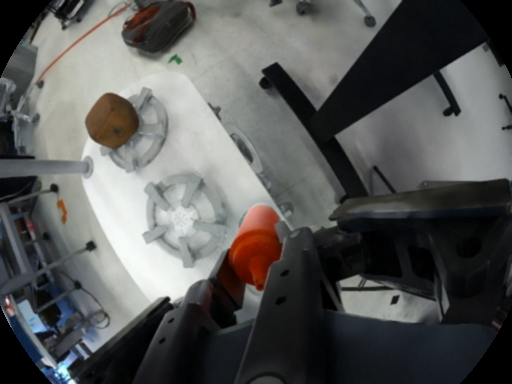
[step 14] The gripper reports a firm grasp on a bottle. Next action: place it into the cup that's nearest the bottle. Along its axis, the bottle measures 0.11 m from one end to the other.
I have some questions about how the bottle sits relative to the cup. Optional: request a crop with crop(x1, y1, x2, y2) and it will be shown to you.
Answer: crop(170, 170, 330, 330)
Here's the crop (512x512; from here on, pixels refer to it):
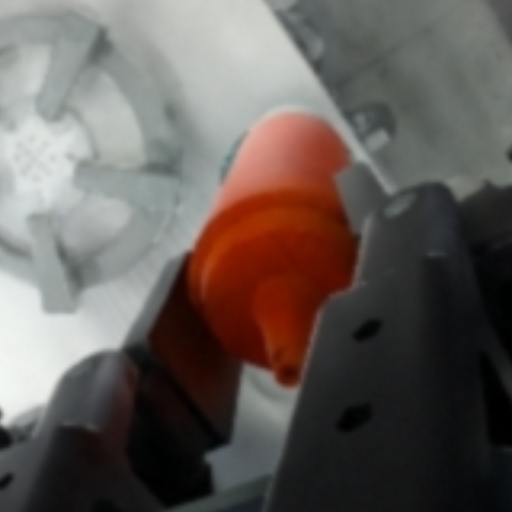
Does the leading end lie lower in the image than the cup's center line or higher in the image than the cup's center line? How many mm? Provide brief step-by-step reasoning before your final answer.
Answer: Leading end at (293, 166), cup at (290, 188)
Gap along the axis ≈ 15.7 mm
Pushed straight in, it lands at (294, 156)
Its miss has a component of 32.2 px toward the top of the picture
Scale that way ≈ 2.95 px/mm
Offset = 32.2 / 2.95 = 10.9 mm
Final answer: higher, 10.9 mm
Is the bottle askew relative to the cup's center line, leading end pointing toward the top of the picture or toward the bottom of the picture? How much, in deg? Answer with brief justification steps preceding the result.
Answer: Leading end at (293, 166)
50 mm back along its center line: (291, 221)
If it were straight, that would be at (288, 216)
The difference has a component of 5.0 px toward the bottom of the picture
At about 4.24 px/mm, that's 5.0 / 4.24 = 1.2 mm
Its rear end leans asin(1.2 / 50) = 1° that way, so its leading end points toward the top of the picture
Final answer: up, 1°
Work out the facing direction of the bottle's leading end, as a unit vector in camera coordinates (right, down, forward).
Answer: [0.04, -0.09, 1.00]
